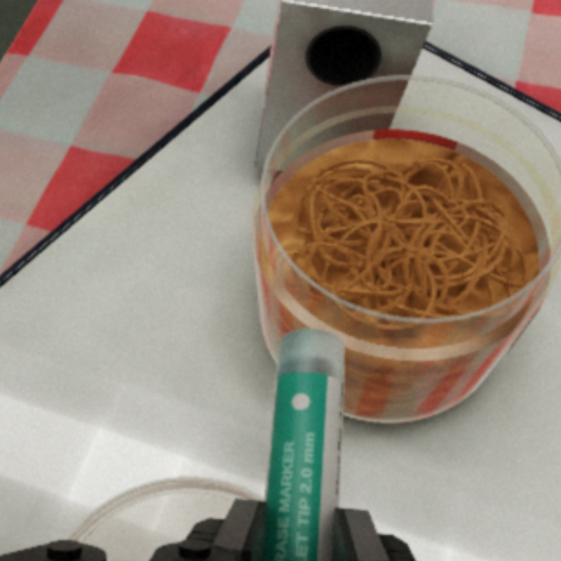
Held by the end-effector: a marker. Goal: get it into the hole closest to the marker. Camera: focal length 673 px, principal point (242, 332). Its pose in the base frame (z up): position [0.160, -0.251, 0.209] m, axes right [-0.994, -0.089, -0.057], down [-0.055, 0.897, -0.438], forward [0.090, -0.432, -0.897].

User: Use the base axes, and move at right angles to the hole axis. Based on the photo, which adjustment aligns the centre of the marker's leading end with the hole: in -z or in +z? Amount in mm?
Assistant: +z, 4.1 mm
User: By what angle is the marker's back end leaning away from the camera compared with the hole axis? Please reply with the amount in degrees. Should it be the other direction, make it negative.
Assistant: 1
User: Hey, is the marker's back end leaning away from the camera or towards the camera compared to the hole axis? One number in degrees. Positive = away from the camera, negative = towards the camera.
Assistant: 1
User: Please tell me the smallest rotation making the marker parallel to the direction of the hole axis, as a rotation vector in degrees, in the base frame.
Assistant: [1, 0, 0]
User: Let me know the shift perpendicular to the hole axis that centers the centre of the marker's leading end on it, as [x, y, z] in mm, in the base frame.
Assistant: [-2.6, 0.1, 4.1]
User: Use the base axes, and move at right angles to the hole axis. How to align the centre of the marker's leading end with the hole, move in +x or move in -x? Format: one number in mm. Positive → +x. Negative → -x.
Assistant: -2.6
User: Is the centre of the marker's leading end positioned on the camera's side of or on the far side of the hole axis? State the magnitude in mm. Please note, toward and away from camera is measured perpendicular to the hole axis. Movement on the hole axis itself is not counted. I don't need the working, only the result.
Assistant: far side, 4.1 mm
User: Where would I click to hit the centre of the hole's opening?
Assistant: (343, 57)
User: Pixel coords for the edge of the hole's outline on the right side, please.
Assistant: (377, 58)
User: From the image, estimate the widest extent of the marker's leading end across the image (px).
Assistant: 63 px
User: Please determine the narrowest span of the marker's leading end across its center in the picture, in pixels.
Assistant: 26 px
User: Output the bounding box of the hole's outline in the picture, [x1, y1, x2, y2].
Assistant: [309, 29, 377, 83]
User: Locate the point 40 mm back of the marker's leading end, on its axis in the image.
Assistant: (301, 504)
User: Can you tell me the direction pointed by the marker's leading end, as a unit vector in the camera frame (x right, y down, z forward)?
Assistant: [0.11, -0.90, 0.41]
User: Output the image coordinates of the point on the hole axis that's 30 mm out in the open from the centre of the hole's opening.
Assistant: (337, 135)
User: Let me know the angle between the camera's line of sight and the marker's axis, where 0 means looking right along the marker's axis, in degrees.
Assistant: 65°
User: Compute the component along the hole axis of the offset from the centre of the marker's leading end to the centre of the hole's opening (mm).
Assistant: 91.0 mm
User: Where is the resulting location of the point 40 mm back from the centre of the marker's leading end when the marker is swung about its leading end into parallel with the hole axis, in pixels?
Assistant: (299, 504)
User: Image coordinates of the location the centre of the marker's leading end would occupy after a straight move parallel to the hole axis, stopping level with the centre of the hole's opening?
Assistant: (333, 68)
